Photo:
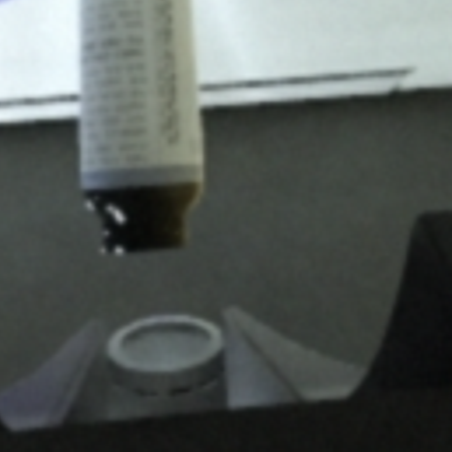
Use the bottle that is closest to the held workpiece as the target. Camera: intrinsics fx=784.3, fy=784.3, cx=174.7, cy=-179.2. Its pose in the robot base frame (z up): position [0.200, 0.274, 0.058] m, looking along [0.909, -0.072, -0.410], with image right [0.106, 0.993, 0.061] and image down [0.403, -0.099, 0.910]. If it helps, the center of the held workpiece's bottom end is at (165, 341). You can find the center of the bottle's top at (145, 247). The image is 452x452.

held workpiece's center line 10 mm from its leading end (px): (169, 404)
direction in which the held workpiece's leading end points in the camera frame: [-0.06, -0.98, 0.19]
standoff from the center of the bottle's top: 14.6 mm
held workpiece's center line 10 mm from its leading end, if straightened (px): (169, 410)
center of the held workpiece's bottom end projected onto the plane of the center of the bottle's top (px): (161, 248)
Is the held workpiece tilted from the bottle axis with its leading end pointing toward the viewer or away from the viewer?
toward
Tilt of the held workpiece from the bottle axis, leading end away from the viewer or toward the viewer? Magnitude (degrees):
toward, 13°
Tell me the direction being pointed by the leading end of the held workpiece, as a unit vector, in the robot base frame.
[-0.23, 0.03, -0.97]
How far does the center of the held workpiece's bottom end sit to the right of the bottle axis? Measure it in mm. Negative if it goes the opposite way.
2.9
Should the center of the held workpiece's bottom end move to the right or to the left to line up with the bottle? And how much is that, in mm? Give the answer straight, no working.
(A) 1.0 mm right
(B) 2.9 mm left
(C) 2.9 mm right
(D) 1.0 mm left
B
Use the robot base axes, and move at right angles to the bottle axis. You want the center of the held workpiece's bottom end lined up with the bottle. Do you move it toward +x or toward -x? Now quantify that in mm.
Can't tell exactly from this view: probably between 2.0 mm -x and 15.0 mm +x. A closer look or another angle would help.
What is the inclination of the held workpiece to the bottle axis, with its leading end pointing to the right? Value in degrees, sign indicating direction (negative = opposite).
0
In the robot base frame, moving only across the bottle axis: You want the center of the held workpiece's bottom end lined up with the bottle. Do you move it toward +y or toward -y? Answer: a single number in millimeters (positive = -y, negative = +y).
3.5
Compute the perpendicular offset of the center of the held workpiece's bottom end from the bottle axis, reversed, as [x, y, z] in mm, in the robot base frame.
[3.7, -3.5, 0.0]
